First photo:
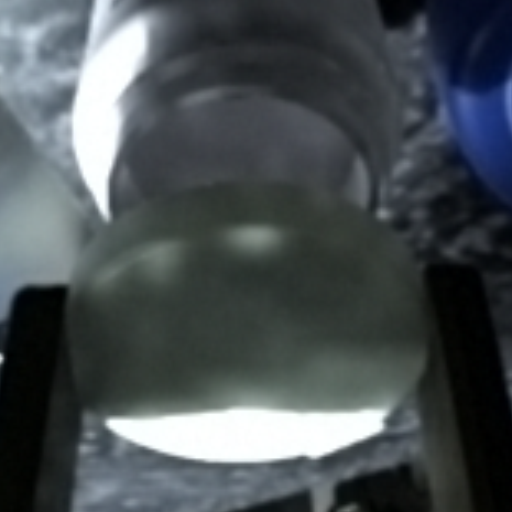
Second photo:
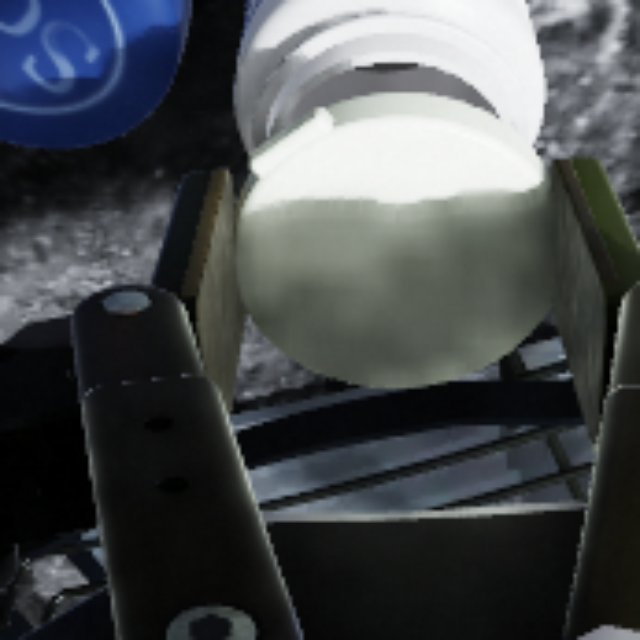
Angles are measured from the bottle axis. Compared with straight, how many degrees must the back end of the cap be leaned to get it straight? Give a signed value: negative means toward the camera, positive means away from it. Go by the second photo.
+4°
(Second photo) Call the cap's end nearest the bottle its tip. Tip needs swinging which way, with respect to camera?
Toward the camera.
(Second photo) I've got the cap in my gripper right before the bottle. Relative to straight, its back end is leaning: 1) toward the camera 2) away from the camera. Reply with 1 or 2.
1
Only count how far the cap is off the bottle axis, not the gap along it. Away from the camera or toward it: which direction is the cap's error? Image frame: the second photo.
Toward the camera.
